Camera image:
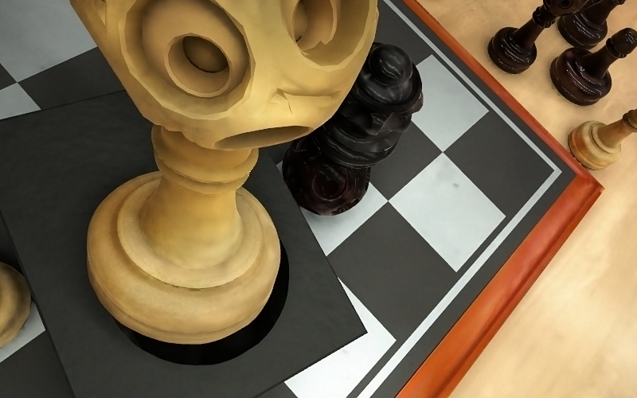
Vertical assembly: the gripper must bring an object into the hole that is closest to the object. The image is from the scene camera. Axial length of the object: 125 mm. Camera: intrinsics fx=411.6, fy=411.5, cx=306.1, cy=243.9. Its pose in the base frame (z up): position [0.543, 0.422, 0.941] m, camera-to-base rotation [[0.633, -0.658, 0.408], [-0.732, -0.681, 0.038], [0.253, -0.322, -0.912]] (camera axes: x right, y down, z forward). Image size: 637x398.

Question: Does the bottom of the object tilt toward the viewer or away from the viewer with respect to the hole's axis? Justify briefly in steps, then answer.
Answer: If it were straight, the object would be seen about 17° from end-on
It's seen about 33° from end-on
Its tail end leans 33 - 17 = 16° away from the viewer, so its bottom points toward the viewer
=> Toward

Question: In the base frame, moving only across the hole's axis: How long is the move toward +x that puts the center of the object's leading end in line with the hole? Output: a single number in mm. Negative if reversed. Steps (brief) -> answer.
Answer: Move to the right ≈ 2.9 mm, along [0.70, -0.72, 0.00]
Move away from the viewer ≈ 0.0 mm, along [0.72, 0.70, 0.00]
x: 2.9 × 0.7 + 0.0 × 0.72 = 2.0 mm
=> 2.0

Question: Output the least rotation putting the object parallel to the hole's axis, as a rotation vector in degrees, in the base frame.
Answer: [7, -15, 0]

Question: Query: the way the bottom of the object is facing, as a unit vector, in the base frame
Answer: [-0.26, -0.12, -0.96]

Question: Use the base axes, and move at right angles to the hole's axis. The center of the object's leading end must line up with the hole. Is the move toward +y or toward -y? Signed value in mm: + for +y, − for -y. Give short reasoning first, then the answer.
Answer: Move to the right ≈ 2.9 mm, along [0.70, -0.72, 0.00]
Move away from the viewer ≈ 0.0 mm, along [0.72, 0.70, 0.00]
y: 2.9 × -0.72 + 0.0 × 0.7 = -2.1 mm
=> -2.1

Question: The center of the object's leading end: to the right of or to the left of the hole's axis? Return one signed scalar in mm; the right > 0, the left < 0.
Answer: -2.9

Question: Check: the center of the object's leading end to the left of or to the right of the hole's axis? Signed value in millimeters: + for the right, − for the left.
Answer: -2.9

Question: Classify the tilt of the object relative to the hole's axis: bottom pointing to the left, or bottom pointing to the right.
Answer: Left

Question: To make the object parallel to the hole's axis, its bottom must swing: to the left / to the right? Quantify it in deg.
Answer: Right, 6°
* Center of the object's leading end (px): [188, 261]
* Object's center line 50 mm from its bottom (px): [235, 28]
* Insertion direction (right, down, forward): [-0.25, 0.32, 0.91]
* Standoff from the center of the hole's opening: 7.6 mm
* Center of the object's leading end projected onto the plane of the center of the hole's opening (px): [189, 271]
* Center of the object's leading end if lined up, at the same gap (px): [203, 261]
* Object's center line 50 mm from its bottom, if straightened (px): [184, 112]
